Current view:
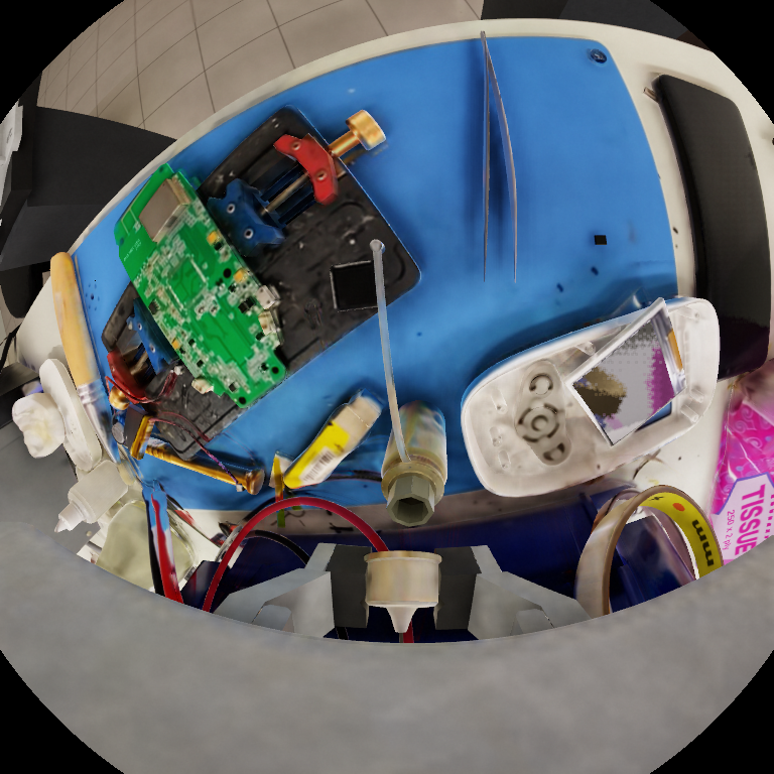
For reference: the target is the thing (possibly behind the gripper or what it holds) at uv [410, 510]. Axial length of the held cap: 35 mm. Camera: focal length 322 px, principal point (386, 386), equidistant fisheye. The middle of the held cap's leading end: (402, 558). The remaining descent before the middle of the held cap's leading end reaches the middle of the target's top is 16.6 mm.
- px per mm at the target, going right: 3.5

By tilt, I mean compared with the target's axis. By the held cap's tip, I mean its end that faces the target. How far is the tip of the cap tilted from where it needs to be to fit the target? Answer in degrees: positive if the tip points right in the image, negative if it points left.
-6.0°

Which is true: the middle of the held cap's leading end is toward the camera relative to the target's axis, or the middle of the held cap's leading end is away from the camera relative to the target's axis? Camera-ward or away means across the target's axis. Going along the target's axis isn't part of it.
away

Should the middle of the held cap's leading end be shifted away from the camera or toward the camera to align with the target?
toward
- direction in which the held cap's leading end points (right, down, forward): [0.04, -0.75, 0.67]
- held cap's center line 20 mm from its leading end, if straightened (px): (393, 627)
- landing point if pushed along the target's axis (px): (408, 515)

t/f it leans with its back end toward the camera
false

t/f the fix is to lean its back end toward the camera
true
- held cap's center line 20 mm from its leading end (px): (400, 634)
